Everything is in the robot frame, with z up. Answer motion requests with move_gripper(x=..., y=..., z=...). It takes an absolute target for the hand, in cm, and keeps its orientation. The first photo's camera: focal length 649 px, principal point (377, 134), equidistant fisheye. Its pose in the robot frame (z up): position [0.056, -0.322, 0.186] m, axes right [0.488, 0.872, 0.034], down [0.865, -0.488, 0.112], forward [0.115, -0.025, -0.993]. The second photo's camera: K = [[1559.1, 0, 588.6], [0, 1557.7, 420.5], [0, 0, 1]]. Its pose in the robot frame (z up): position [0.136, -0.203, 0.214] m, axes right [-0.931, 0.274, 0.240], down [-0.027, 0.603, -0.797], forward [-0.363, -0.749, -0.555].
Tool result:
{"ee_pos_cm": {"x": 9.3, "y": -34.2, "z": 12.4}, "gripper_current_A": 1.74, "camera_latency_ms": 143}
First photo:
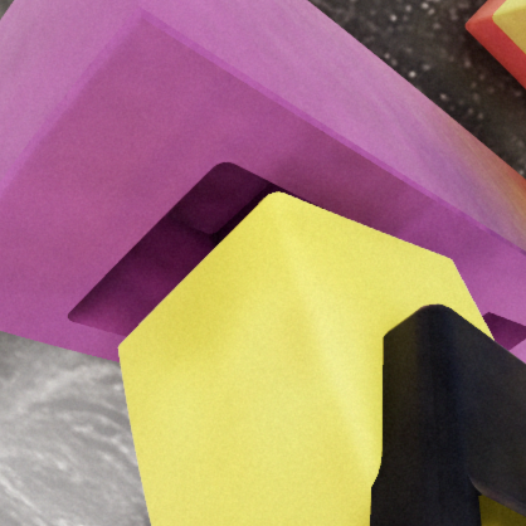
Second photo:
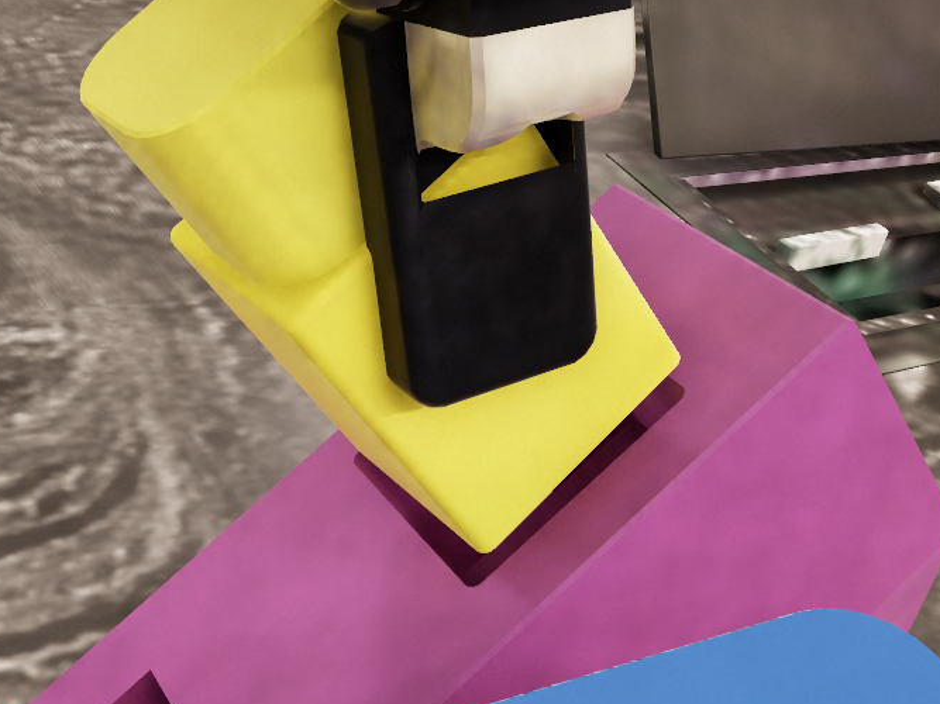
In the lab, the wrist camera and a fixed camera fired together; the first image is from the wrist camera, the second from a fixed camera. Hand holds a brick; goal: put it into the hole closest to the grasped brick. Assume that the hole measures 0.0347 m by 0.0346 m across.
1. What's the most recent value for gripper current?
1.74 A
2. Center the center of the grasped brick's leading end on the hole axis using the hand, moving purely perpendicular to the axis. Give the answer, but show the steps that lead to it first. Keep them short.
Now at {"x": 9.3, "y": -34.2, "z": 12.4}
Move by {"x": 0.2, "y": -0.7, "z": -0.2}
x: 9.3 + 0.2 = 9.5
y: -34.2 - 0.7 = -34.9
z: 12.4 - 0.2 = 12.2
Answer: move_gripper(x=9.5, y=-34.9, z=12.2)
